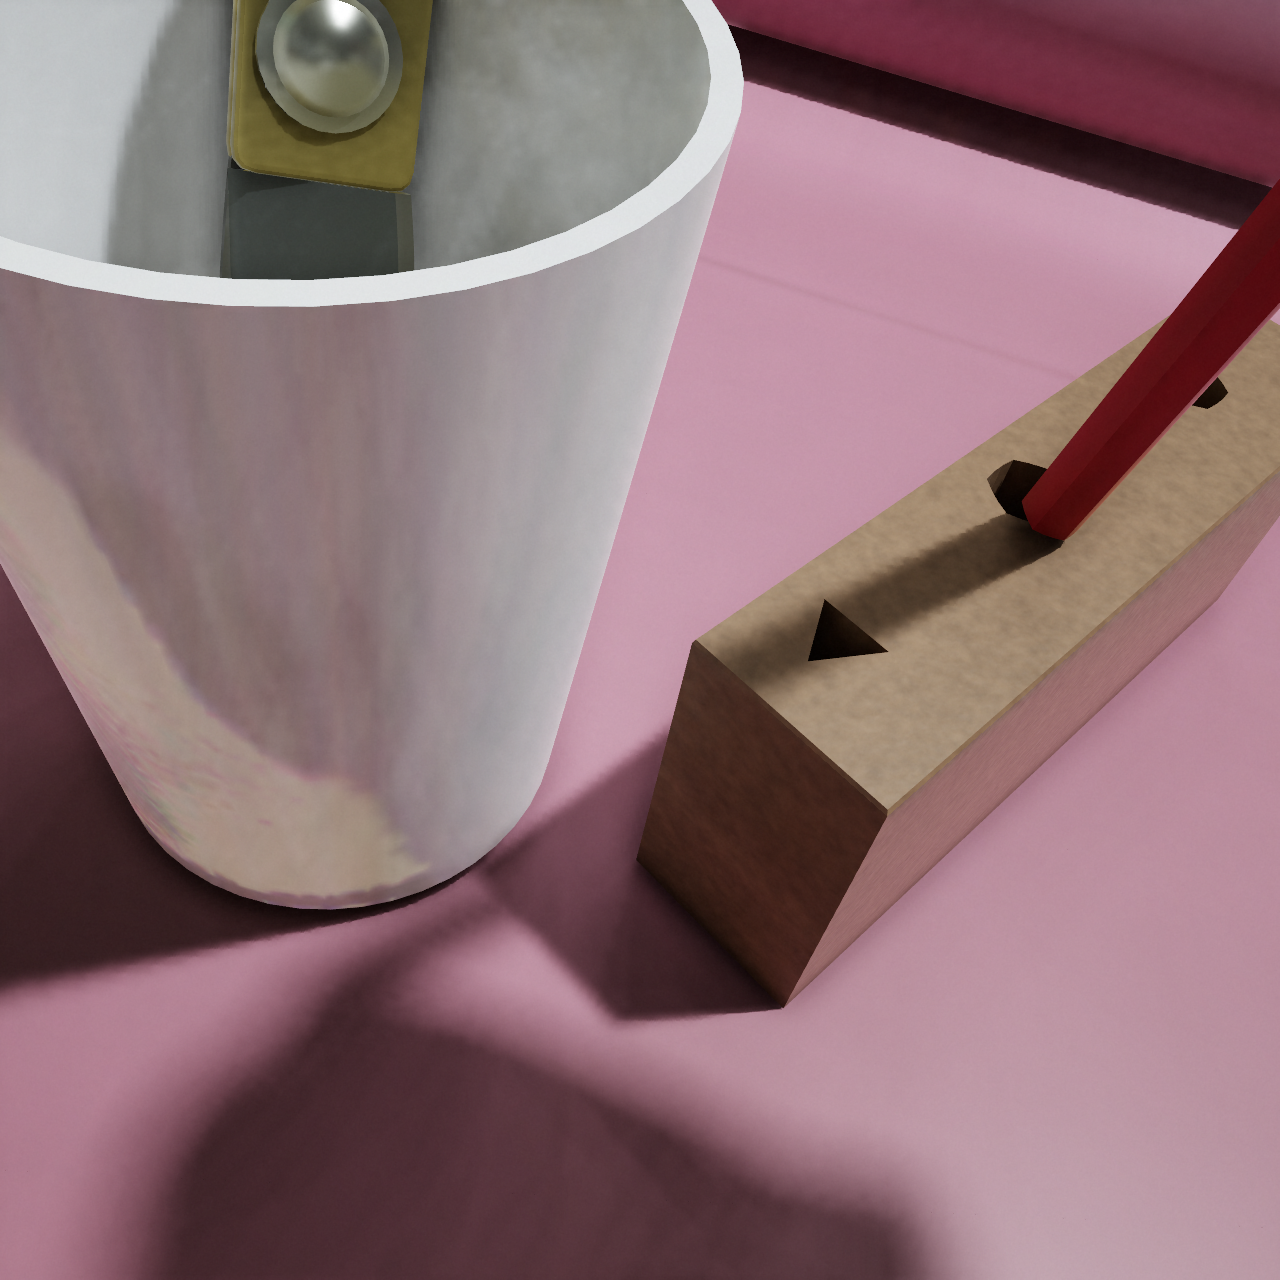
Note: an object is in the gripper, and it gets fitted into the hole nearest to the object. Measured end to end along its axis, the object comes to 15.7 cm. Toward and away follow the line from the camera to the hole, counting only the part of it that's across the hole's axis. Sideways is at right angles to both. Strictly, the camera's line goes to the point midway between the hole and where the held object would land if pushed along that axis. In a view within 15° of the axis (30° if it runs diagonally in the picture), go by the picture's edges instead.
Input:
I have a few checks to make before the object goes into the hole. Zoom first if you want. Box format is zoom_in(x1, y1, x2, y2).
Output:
zoom_in(840, 310, 1200, 670)
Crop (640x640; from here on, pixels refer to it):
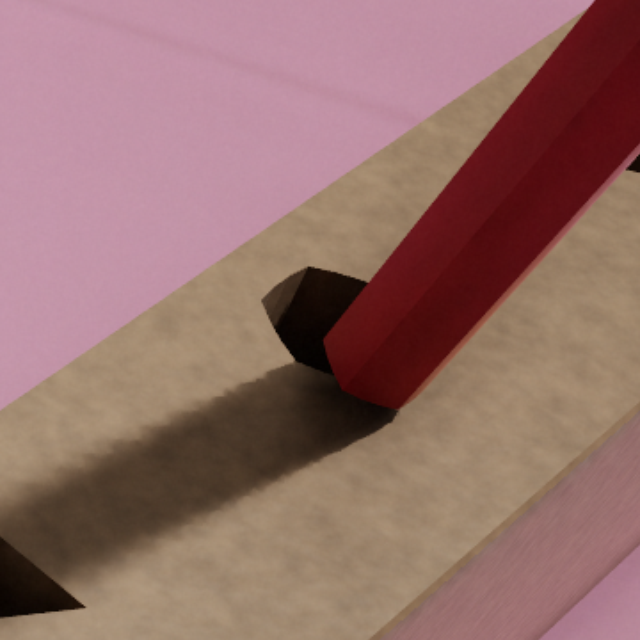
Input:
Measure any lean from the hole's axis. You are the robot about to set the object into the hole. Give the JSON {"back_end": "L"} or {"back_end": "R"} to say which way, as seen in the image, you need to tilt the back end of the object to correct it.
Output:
{"back_end": "L"}
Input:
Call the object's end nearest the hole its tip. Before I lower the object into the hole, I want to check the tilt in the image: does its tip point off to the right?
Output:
No
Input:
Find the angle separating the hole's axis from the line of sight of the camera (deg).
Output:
51°
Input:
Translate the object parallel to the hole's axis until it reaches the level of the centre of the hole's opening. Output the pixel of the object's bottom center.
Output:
[361, 390]
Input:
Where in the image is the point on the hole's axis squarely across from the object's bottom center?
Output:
[360, 294]
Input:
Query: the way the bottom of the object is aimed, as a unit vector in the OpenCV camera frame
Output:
[-0.15, 0.42, 0.89]
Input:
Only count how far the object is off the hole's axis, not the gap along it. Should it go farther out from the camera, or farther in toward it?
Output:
Farther out from the camera, 5.9 mm.
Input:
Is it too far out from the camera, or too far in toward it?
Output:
Too far in toward the camera, 5.9 mm.
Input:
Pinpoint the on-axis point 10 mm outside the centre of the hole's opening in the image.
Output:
[394, 228]
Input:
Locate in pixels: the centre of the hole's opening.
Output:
[344, 325]
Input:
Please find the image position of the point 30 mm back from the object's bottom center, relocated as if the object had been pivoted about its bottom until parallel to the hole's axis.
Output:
[558, 26]
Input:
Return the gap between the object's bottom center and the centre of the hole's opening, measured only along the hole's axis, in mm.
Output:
3.3 mm
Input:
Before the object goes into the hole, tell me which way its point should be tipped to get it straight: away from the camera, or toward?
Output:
Toward
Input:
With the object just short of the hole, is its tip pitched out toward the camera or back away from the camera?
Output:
Back away from the camera
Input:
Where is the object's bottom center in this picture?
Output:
[378, 359]
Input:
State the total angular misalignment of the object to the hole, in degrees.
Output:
13°
